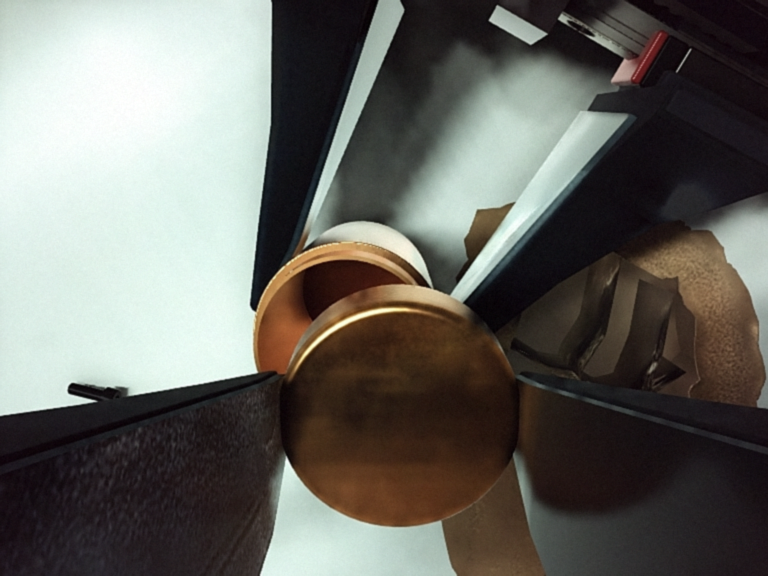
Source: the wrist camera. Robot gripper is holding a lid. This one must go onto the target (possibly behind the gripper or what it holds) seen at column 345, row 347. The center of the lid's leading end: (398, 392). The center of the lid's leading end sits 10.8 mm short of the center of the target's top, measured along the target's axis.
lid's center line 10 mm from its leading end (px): (399, 420)
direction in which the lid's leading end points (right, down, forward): [0.00, -0.24, 0.97]
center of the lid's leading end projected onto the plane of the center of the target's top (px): (397, 372)
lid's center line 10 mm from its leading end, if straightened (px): (398, 414)
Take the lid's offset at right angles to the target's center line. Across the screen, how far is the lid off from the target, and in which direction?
8.6 mm to the right
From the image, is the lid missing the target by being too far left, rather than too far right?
No
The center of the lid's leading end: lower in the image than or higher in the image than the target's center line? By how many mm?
lower, 4.2 mm
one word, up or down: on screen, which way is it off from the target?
down
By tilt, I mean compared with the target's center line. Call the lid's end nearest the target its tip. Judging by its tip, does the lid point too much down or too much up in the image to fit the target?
up
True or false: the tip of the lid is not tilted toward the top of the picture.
False
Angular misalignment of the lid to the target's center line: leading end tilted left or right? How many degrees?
left, 1°
